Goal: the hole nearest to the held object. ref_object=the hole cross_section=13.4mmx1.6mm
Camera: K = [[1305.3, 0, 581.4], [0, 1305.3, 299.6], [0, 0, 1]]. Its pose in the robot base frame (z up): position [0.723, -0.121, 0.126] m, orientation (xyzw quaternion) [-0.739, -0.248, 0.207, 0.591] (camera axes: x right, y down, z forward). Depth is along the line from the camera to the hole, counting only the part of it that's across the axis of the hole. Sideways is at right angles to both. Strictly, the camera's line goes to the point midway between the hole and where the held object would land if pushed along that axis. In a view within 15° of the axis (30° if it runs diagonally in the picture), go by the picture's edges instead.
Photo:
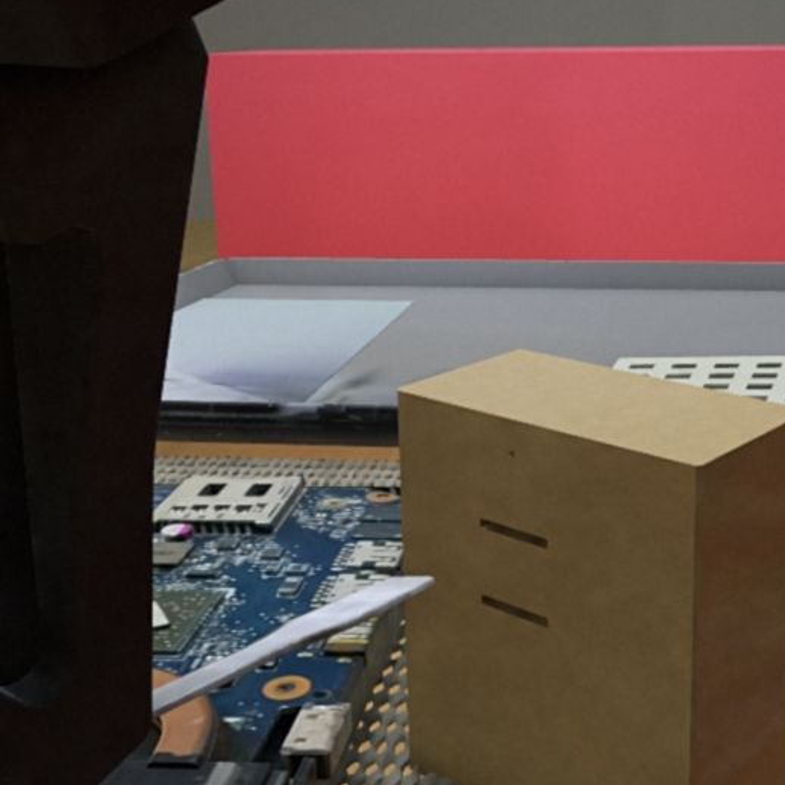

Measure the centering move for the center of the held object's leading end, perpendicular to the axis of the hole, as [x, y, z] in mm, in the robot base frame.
[0.6, 0.0, 0.1]

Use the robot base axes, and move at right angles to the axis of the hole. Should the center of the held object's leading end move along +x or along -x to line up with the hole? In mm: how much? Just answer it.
+x, 0.6 mm

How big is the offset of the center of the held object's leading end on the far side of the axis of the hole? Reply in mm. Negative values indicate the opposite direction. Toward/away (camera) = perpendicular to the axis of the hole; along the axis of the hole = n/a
0.5

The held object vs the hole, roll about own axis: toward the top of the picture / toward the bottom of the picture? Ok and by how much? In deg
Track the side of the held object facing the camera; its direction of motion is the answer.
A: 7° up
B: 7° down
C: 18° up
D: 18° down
C

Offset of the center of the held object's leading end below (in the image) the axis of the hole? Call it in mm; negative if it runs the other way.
-0.2

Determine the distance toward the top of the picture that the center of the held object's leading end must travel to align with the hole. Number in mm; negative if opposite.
-0.2

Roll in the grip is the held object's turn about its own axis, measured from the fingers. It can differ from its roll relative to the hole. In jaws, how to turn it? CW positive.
+18°

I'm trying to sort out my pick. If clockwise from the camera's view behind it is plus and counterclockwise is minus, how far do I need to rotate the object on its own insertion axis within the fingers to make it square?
18°
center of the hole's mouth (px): (513, 533)
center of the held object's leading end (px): (417, 578)
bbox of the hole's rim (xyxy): [479, 517, 547, 549]
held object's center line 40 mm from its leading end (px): (171, 696)
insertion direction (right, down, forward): [0.61, -0.18, 0.77]
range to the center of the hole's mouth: 19.9 cm
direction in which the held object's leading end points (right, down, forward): [0.61, -0.17, 0.78]

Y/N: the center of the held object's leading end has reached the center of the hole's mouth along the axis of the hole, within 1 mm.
no
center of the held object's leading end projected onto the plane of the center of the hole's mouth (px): (510, 533)
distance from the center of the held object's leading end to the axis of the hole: 0.6 mm
